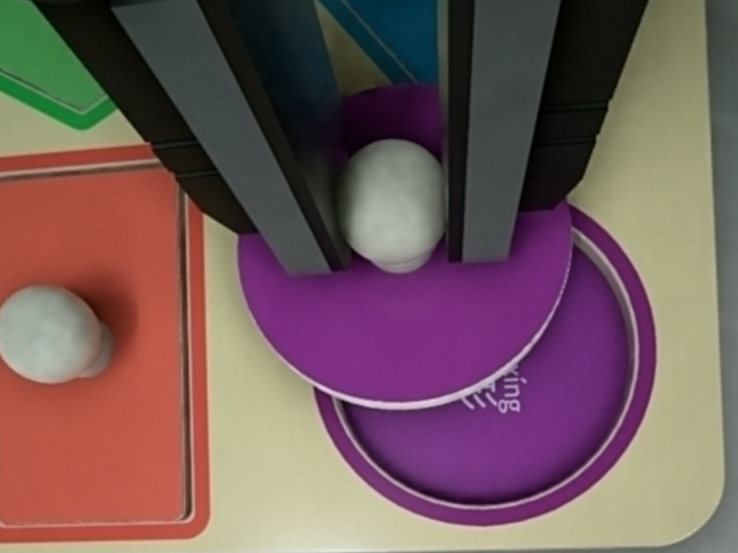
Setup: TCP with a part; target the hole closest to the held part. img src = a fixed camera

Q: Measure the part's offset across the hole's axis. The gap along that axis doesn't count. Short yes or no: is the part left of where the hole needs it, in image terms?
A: Yes

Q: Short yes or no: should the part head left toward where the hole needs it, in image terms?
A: No

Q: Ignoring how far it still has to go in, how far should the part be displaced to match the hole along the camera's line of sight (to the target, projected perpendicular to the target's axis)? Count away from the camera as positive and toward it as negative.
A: -13 mm

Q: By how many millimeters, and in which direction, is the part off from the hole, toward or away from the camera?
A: 13 mm away from the camera

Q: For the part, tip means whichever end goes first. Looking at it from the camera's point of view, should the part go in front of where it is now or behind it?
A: front

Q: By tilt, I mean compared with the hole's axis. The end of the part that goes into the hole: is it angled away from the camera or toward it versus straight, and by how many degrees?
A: Toward the camera, 5°

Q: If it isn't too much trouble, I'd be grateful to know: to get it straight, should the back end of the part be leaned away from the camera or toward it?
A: Toward
